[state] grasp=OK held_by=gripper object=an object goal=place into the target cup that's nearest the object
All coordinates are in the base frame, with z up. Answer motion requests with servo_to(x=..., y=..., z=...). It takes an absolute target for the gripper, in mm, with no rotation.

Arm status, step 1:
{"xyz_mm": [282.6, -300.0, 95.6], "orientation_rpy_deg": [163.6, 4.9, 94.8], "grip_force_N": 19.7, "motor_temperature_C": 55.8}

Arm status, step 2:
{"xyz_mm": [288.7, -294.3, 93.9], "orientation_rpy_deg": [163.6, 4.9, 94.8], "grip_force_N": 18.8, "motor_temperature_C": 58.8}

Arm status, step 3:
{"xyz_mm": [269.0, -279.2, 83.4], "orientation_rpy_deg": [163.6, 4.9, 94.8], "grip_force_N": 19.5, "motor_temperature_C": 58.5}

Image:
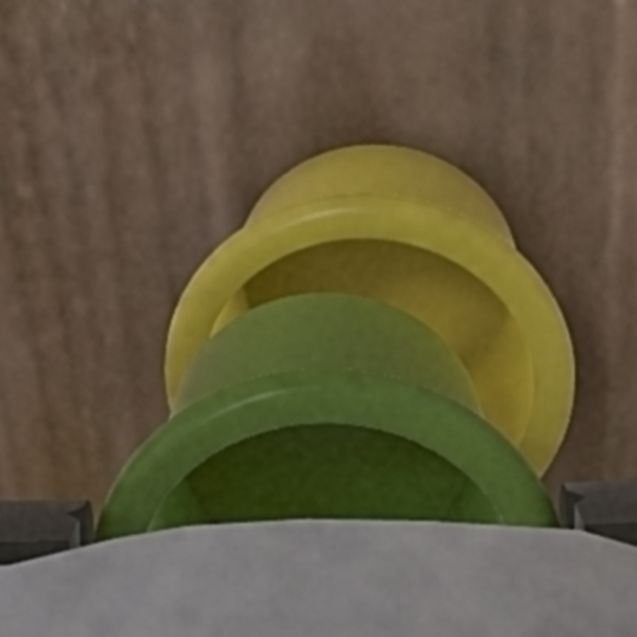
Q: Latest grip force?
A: 19.5 N

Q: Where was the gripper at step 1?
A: [282.6, -300.0, 95.6]

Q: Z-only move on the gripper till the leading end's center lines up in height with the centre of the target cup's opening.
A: servo_to(x=269.0, y=-279.2, z=68.2)
